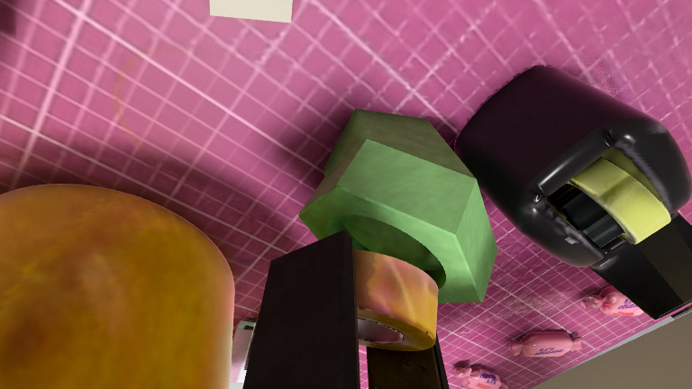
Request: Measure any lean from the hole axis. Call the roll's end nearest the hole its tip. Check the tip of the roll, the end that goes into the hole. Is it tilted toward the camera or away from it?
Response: Away from it
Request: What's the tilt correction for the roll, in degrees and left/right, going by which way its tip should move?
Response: 15° right
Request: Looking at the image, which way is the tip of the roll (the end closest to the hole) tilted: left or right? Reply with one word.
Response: left
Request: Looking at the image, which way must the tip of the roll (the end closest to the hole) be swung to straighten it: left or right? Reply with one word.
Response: right
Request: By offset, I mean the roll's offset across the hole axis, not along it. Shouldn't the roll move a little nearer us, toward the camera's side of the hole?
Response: No
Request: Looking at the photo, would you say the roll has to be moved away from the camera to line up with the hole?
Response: Yes
